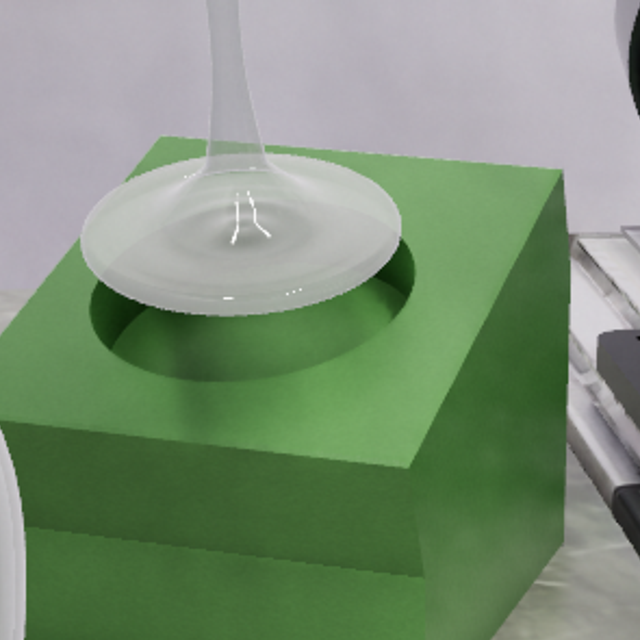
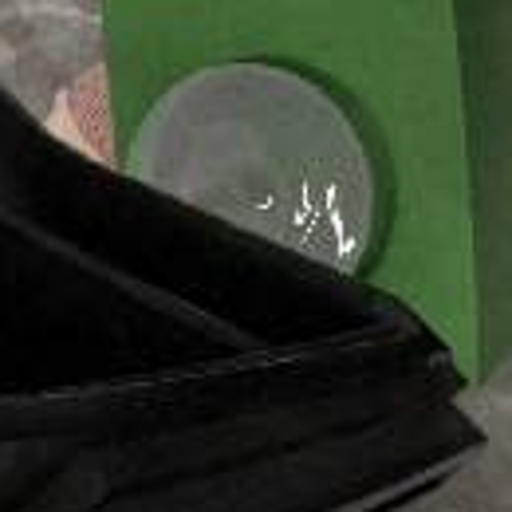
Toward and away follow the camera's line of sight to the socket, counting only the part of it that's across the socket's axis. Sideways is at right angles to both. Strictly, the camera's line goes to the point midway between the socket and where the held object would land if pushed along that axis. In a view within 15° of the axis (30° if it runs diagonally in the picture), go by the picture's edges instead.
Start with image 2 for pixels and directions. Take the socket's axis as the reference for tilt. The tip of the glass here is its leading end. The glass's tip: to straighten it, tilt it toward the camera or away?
Toward, by 5°.
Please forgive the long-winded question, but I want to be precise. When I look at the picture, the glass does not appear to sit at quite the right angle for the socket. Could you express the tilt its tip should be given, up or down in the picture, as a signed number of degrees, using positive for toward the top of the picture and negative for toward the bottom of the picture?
+4°
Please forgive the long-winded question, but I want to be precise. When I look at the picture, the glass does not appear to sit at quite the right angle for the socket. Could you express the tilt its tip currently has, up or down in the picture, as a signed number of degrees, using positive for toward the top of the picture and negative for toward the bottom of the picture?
-4°
